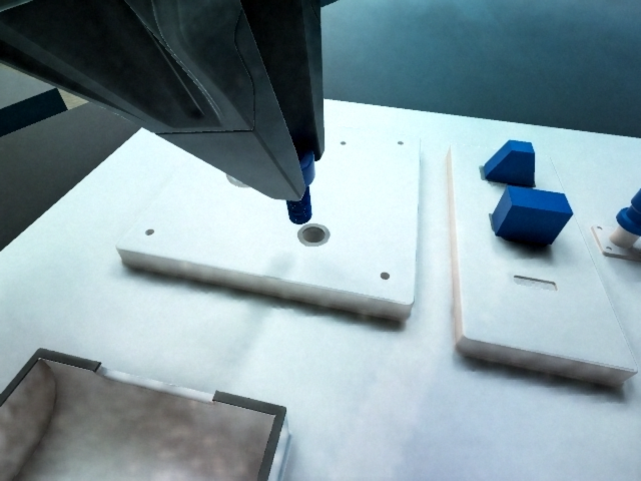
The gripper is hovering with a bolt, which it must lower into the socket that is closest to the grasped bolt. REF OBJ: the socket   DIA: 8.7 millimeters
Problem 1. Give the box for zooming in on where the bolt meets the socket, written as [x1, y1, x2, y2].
[240, 170, 350, 280]
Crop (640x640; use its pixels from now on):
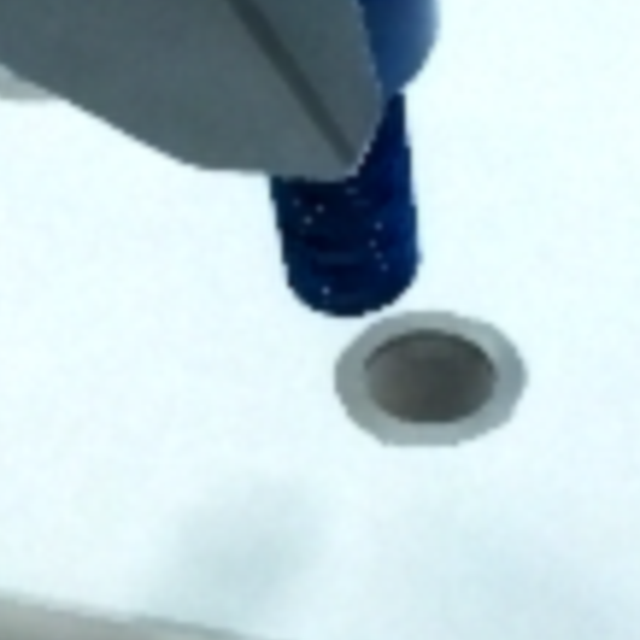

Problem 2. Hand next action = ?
Tilt the bolt's top 4.2° to the right and 12.0° away from the viewer, pivoting on its leading end. Move the bolt 4.8 mm to the right and 4.1 mm away from the viewer. Then slide it straight in.

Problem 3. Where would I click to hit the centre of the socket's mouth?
(429, 376)

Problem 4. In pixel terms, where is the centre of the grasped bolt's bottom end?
(352, 264)

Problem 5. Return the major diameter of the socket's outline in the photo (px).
133

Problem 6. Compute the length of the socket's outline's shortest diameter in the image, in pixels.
93

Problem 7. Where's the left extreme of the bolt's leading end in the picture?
(283, 266)

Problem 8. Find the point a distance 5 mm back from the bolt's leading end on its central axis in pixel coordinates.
(345, 213)

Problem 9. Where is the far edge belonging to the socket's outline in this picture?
(428, 329)

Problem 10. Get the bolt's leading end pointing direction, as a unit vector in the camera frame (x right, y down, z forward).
[0.04, 0.53, 0.85]

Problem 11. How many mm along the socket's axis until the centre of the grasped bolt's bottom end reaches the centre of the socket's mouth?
13.7 mm

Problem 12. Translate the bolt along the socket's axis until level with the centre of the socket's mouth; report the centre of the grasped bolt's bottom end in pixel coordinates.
(355, 421)

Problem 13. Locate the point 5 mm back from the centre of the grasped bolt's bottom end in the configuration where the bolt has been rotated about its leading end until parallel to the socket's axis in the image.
(351, 200)
